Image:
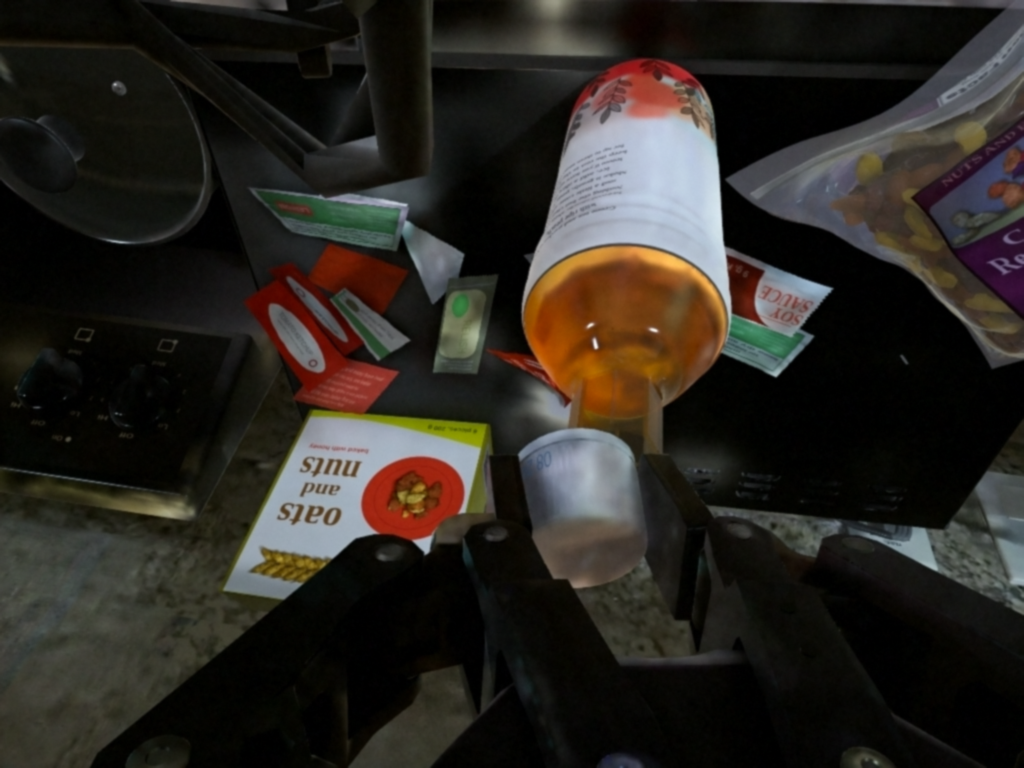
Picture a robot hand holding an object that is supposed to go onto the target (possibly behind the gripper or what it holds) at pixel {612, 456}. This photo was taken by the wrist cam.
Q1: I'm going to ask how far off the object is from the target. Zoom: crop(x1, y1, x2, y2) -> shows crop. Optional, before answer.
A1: crop(410, 310, 720, 620)
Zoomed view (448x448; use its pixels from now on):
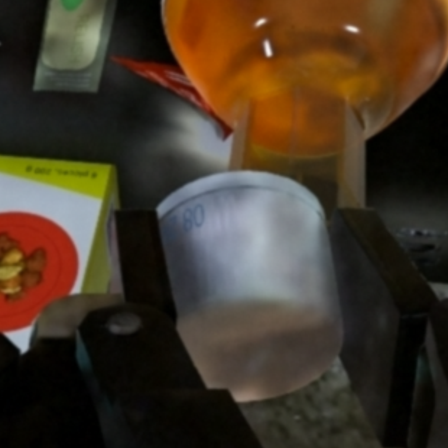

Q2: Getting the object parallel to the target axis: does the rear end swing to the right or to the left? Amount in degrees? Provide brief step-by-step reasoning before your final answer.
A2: Leading end at (235, 232)
20 mm back along its center line: (247, 330)
If it were straight, that would be at (226, 331)
The difference has a component of 21.1 px to the right
At about 6.38 px/mm, that's 21.1 / 6.38 = 3.3 mm
Its rear end leans asin(3.3 / 20) = 9° that way, so its leading end points to the left
Final answer: left, 9°

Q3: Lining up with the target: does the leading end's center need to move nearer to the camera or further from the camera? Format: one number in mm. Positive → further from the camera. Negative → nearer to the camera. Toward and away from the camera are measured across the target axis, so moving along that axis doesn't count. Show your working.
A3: Leading end at (235, 232), target at (293, 211)
Gap along the axis ≈ 12.0 mm
Pushed straight on, it lands at (241, 180)
Its miss has a component of 27.2 px nearer to the camera
Scale that way ≈ 3.62 px/mm
Offset = 27.2 / 3.62 = 7.5 mm
Final answer: 7.5
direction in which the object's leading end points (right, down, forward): [-0.03, -0.68, 0.74]
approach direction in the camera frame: [0.14, -0.69, 0.71]
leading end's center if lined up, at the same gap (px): (290, 264)
